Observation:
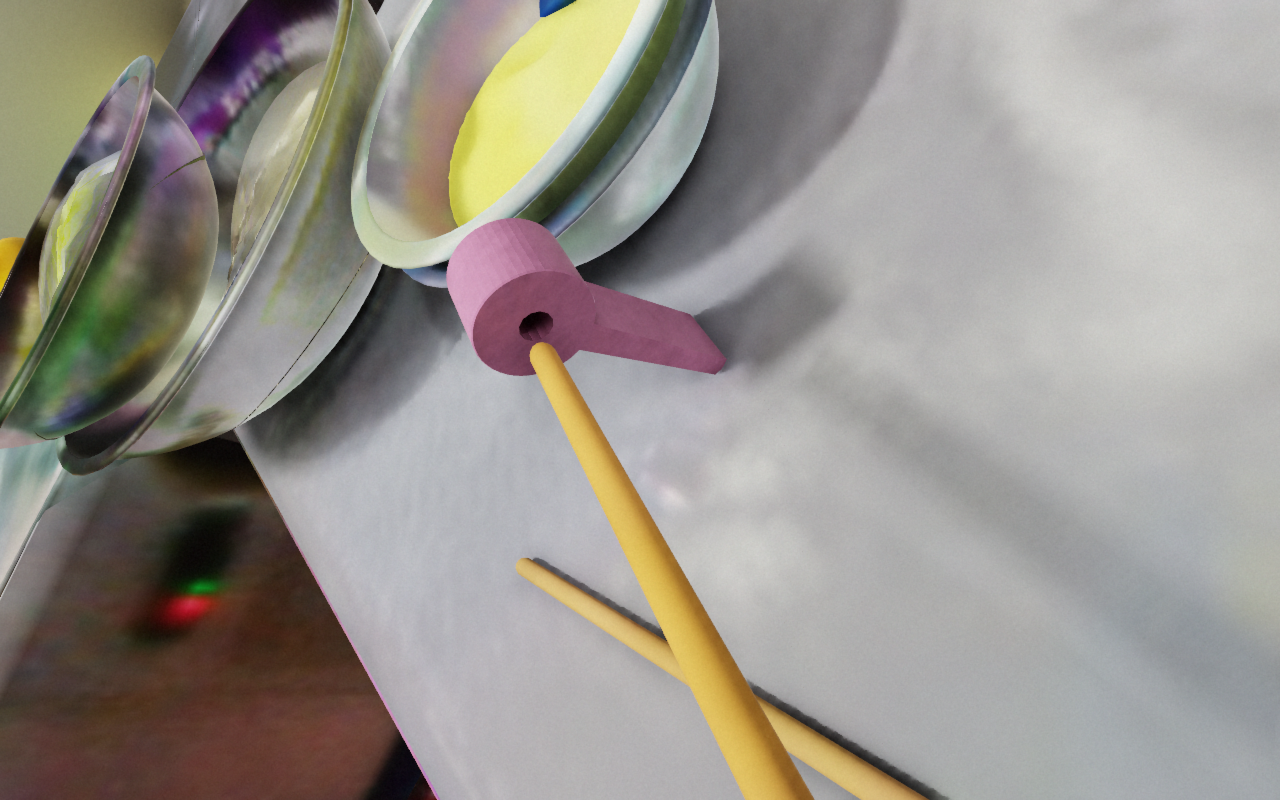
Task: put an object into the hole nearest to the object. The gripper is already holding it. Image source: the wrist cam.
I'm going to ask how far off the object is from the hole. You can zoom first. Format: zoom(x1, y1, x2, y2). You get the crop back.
zoom(460, 300, 610, 450)
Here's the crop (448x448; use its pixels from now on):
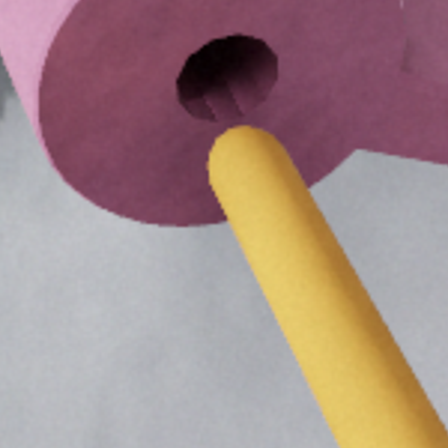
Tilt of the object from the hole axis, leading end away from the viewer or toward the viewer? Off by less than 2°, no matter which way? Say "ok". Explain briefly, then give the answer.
If it were straight, the object would be seen about 43° from end-on
It's seen about 34° from end-on
Its rear end leans 43 - 34 = 9° toward the viewer, so its leading end points away from the viewer
Answer: away
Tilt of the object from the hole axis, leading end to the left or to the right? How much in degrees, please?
0°
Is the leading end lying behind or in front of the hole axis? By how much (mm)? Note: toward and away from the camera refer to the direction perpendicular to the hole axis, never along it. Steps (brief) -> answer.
Leading end at [241, 153], hole at [227, 78]
Gap along the axis ≈ 8.4 mm
Pushed straight in, it lands at [208, 92]
Its miss has a component of 3.5 px away from the viewer
Scale that way ≈ 9.1 px/mm
Offset = 3.5 / 9.1 = 0.4 mm
Answer: behind, 0.4 mm
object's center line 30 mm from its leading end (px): [355, 367]
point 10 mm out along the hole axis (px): [267, 151]
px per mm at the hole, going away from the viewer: 9.1
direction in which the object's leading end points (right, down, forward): [-0.38, -0.55, 0.74]
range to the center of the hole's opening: 17.1 cm
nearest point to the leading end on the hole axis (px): [261, 139]
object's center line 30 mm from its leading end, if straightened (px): [377, 409]
